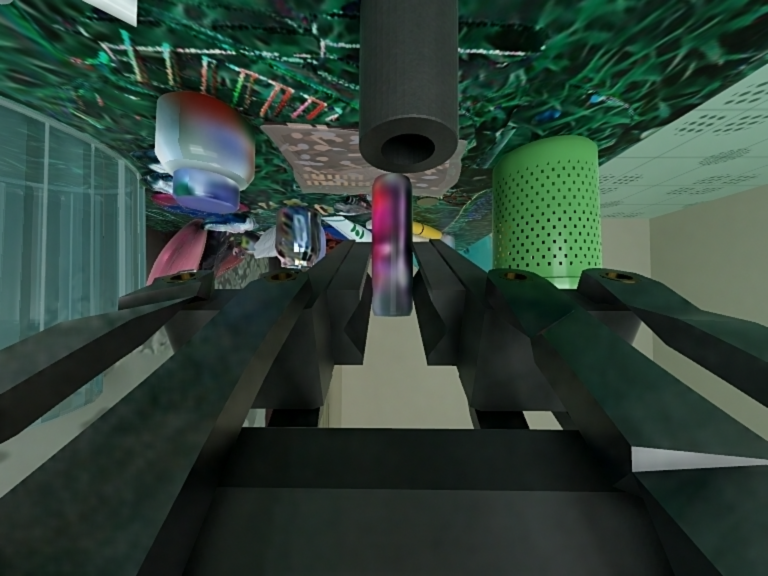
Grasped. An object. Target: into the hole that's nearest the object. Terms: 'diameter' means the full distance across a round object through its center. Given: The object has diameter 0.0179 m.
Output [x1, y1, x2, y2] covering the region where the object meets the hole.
[320, 60, 600, 340]
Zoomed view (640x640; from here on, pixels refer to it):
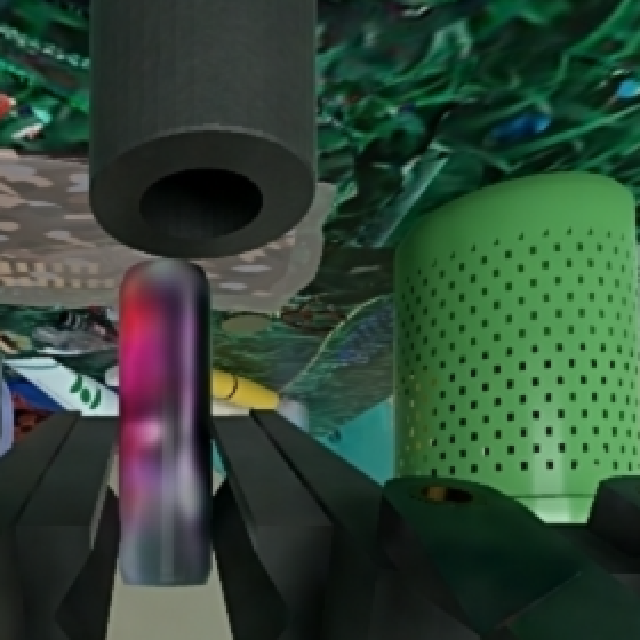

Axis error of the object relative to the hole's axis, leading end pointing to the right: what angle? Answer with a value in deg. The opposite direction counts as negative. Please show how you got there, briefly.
Leading end at (164, 278)
50 mm back along its center line: (165, 536)
If it were straight, that would be at (163, 536)
The difference has a component of 2.0 px to the right
At about 5.23 px/mm, that's 2.0 / 5.23 = 0.4 mm
Its tail end leans asin(0.4 / 50) = 0° that way
=> 0

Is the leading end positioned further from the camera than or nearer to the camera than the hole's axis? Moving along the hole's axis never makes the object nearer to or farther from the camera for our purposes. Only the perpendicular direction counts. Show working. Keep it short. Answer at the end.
Leading end at (164, 278), hole at (200, 207)
Gap along the axis ≈ 8.3 mm
Pushed straight in, it lands at (165, 236)
Its miss has a component of 27.8 px further from the camera
Scale that way ≈ 2.93 px/mm
Offset = 27.8 / 2.93 = 9.5 mm
=> Further
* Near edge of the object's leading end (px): (163, 256)
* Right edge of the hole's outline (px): (262, 205)
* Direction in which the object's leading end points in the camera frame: [0.00, -1.00, 0.04]
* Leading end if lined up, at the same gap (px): (200, 253)
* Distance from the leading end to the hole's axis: 11.5 mm
